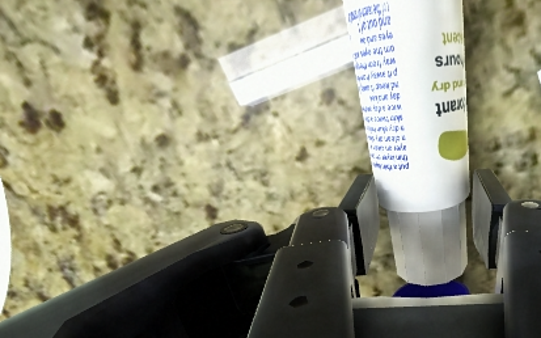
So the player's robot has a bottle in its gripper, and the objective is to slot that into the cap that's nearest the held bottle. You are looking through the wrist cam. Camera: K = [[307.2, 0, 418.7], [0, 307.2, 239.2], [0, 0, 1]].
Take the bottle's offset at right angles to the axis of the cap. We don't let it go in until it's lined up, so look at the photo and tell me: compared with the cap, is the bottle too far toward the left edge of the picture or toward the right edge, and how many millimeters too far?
Toward the right edge, 2 mm
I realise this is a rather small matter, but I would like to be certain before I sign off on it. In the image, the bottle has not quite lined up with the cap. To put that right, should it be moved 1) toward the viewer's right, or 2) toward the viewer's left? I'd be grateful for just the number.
2
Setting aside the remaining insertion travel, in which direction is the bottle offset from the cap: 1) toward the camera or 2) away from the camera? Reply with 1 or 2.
2
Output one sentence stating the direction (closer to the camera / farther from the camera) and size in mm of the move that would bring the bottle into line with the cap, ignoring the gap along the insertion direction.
Move it 4 mm closer to the camera.
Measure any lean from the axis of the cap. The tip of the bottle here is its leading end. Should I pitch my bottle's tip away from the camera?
No.
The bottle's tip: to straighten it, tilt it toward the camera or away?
Toward, by 9°.
